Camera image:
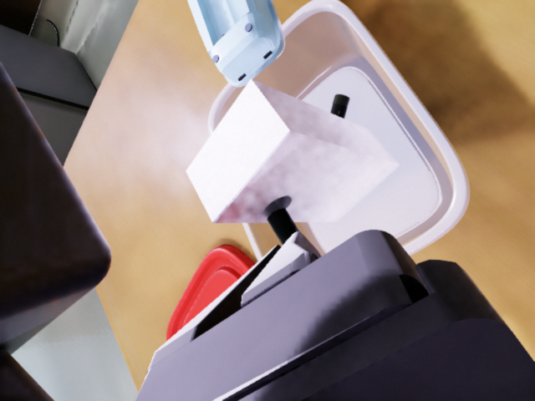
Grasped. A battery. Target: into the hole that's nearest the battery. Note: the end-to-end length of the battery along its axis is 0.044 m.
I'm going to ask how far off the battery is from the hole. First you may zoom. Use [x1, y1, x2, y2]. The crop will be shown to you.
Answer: [210, 160, 310, 260]
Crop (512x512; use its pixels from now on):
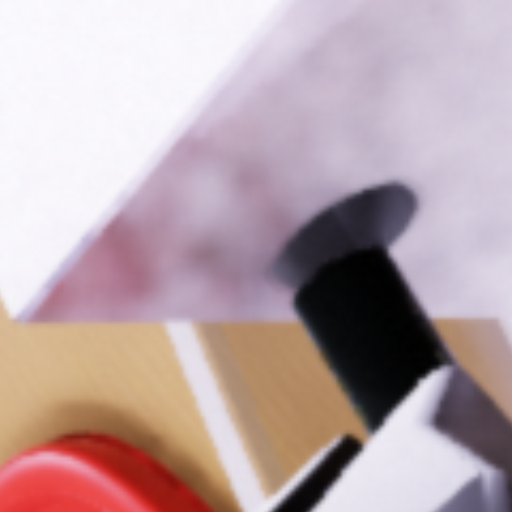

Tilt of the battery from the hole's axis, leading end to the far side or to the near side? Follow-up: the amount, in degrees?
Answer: 8° to the near side
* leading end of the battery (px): x=330, y=263
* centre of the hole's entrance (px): x=346, y=238
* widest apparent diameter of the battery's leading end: 106 px
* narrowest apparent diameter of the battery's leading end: 31 px
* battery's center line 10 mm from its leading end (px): x=385, y=353
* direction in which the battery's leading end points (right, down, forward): [-0.50, -0.80, 0.32]
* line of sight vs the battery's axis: 73°
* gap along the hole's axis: 1 mm
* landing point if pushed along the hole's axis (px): x=324, y=254
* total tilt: 8°
